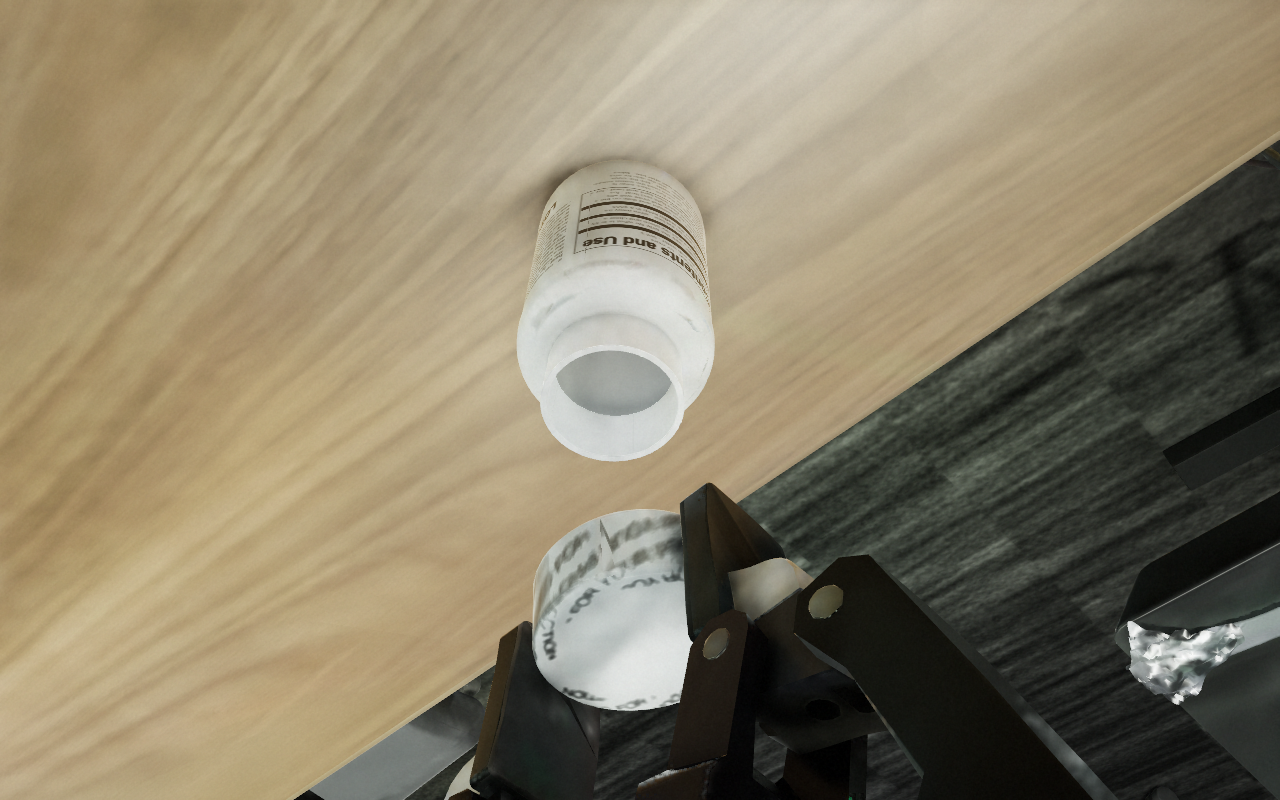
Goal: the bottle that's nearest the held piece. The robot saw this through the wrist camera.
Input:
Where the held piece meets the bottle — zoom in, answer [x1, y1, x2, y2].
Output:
[390, 280, 860, 750]
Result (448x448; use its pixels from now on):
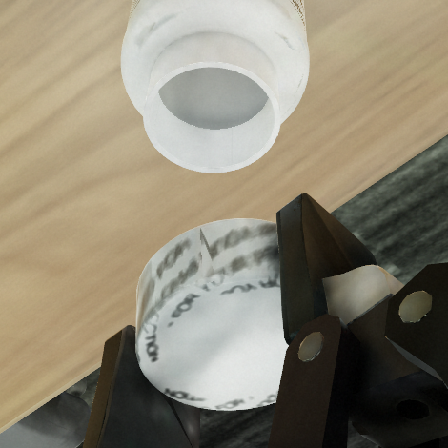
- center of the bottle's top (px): (212, 120)
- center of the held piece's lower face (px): (233, 284)
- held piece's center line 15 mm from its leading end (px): (241, 342)
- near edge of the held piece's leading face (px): (236, 213)
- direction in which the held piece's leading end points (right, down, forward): [-0.10, -0.59, 0.80]
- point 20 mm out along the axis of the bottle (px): (209, 177)
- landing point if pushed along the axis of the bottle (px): (235, 172)
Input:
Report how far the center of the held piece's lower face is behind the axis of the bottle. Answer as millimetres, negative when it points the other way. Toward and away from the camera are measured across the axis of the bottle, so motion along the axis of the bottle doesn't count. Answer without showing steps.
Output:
15
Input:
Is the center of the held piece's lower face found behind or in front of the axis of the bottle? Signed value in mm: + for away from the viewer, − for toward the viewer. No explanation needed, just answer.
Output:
15
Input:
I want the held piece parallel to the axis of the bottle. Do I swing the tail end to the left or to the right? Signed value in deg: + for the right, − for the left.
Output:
-6
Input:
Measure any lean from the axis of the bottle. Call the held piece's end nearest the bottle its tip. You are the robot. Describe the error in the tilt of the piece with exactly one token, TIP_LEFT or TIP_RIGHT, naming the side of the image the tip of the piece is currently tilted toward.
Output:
TIP_LEFT
